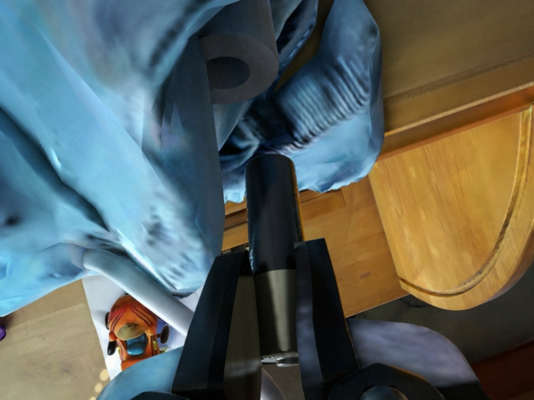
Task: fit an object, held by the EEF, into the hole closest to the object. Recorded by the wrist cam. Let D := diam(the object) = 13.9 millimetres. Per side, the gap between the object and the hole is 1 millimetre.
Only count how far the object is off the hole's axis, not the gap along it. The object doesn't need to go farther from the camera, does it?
Yes, it does.
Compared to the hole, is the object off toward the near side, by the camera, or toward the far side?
Toward the near side, 2 mm.
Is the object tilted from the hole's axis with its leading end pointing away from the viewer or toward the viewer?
away
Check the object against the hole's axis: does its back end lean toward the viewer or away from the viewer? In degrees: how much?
toward, 13°
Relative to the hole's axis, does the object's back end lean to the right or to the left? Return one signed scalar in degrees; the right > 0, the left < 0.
-2
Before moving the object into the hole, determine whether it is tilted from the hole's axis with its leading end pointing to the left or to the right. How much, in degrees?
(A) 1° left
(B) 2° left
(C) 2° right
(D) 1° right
C
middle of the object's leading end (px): x=269, y=167
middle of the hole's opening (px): x=224, y=74
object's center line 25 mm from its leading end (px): x=277, y=252
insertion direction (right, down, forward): [-0.12, -0.95, 0.28]
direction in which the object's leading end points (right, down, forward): [-0.08, -0.86, 0.50]
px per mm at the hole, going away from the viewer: 2.1
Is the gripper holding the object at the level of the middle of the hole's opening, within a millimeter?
no
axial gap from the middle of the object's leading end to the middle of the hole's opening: 33 mm
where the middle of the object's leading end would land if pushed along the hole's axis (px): x=256, y=65
